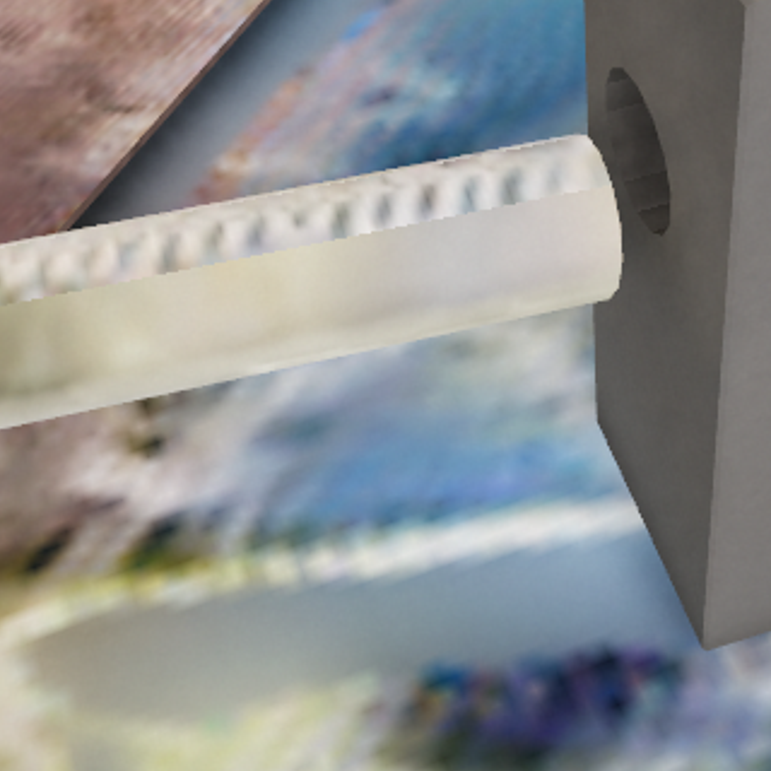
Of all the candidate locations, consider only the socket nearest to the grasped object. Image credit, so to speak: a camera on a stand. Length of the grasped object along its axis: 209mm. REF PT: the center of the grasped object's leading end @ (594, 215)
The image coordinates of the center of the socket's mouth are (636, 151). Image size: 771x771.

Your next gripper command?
Tilt the grasped object's rear end 4° toward the bottom of the picture and 5° further from the camera, pivoting on its leading end. Shift the grasped object 5.5 mm toward the top of the picture and 2.5 mm further from the camera. Then push it straight in.
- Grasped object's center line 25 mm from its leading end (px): (370, 260)
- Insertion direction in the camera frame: [0.96, -0.26, 0.10]
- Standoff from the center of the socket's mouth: 7.2 mm
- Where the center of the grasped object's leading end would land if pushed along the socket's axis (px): (656, 198)
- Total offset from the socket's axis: 6.0 mm
